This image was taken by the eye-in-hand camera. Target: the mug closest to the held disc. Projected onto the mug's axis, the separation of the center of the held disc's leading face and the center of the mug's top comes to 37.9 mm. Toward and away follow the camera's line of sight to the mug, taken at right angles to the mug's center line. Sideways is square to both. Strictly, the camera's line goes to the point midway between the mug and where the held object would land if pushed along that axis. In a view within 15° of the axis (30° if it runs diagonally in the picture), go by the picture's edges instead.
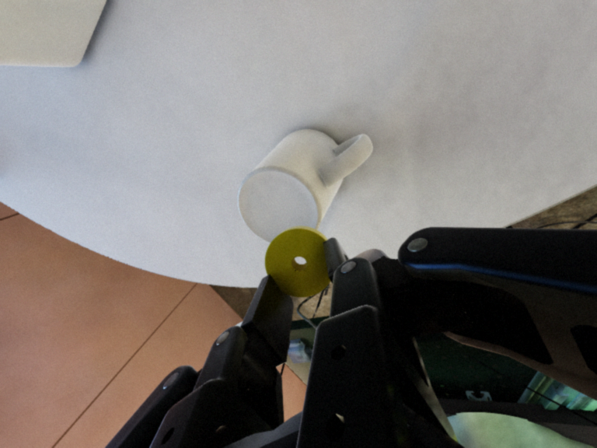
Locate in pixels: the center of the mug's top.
(277, 210)
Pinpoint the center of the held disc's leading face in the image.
(301, 257)
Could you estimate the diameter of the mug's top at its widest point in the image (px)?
73 px
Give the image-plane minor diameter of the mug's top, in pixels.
60 px
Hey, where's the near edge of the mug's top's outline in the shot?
(291, 180)
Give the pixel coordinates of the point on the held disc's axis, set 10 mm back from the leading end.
(299, 263)
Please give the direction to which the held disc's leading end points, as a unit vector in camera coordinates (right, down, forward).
[0.12, -0.13, 0.98]
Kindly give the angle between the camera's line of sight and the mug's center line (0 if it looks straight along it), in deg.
34.3°
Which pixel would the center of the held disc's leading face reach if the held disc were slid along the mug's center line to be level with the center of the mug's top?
(313, 223)
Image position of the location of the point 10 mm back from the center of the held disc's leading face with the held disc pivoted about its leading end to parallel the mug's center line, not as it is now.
(296, 270)
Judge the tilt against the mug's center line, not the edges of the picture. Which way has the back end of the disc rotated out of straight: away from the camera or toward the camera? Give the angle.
Toward the camera, 24.7°
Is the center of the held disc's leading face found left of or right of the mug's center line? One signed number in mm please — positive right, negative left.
+27
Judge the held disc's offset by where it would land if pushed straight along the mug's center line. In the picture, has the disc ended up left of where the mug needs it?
No
